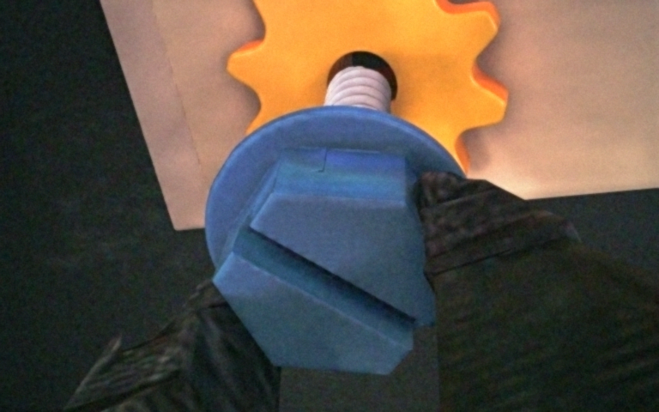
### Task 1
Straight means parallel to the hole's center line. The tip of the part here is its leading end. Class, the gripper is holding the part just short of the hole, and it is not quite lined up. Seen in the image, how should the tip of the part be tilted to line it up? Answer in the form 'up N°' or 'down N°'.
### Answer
down 4°

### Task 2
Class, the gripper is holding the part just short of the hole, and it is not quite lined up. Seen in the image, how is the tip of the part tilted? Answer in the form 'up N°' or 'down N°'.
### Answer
up 4°

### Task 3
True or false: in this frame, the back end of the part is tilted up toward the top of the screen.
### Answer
False

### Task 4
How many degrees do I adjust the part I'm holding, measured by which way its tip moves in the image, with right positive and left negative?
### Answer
10°

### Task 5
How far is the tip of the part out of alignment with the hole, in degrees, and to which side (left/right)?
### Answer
10 degrees, left

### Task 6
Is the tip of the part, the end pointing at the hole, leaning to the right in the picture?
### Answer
No
